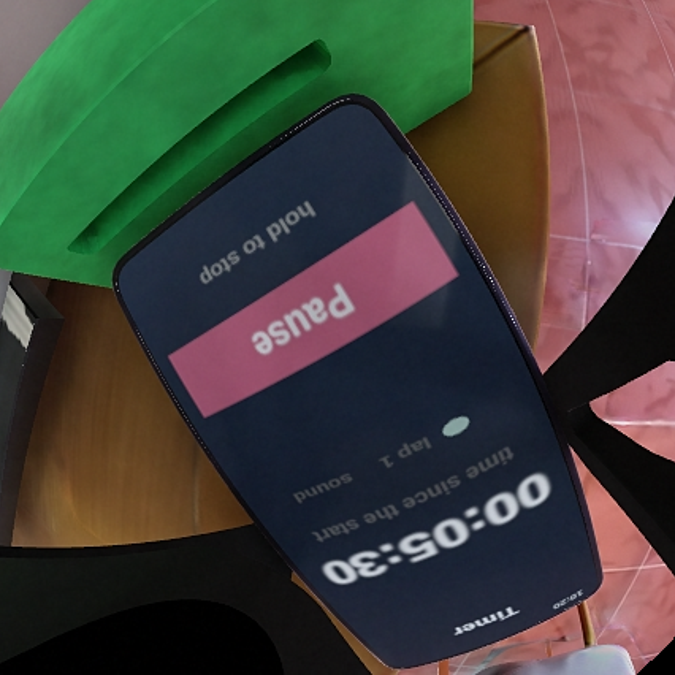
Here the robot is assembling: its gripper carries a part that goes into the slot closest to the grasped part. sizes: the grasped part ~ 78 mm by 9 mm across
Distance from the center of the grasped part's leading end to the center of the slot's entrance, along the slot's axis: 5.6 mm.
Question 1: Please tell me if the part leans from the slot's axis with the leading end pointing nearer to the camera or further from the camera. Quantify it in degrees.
12° nearer

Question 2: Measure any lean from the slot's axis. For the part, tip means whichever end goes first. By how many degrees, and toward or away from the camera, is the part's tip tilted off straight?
12 degrees, toward the camera.

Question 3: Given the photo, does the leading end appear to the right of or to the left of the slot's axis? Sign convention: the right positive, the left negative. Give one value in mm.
5.7

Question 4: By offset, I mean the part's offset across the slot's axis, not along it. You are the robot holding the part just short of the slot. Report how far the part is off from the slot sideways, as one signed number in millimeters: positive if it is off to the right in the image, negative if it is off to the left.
+5.7 mm

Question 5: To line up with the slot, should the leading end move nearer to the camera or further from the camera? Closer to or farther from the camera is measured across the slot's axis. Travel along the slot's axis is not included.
Nearer

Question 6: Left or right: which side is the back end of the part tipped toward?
Right

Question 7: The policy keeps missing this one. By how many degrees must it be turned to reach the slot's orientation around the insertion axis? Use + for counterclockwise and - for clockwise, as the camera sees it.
2°

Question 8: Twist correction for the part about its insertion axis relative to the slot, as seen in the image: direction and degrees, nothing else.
counterclockwise 2°
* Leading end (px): (221, 181)
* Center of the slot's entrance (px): (182, 158)
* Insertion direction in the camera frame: [-0.43, -0.84, 0.33]
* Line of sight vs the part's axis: 67°
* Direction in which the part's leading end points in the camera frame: [-0.51, -0.85, 0.12]
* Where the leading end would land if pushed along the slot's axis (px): (212, 165)
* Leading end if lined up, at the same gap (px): (190, 175)
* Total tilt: 13°
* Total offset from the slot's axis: 9.1 mm
